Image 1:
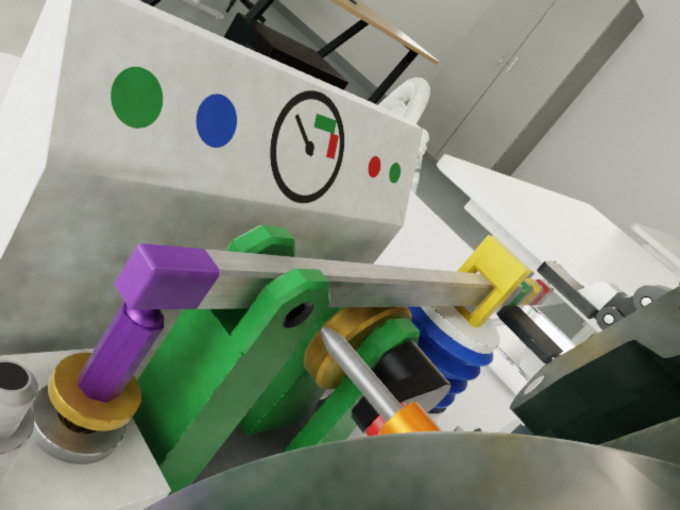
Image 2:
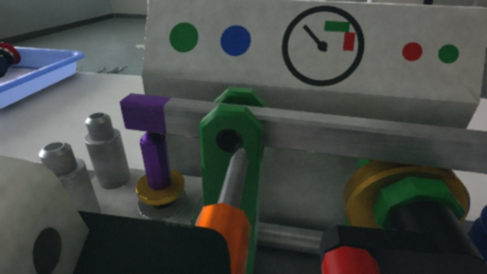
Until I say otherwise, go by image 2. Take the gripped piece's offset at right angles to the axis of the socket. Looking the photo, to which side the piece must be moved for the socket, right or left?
Left
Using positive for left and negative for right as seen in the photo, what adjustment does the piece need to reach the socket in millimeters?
+5.7 mm
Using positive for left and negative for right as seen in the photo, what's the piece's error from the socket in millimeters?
-5.7 mm
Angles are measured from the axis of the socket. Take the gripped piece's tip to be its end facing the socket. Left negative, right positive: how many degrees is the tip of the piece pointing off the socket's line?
-1.8°
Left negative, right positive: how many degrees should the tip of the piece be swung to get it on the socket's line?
1.8°
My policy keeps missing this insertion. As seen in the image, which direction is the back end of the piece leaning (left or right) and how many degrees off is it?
Right, 1.8 degrees
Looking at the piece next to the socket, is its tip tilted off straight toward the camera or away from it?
Its tip is tilted off away from the camera.
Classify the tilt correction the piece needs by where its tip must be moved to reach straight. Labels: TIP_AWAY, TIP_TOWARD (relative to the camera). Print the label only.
TIP_TOWARD
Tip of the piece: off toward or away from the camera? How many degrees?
Away, 1.7°
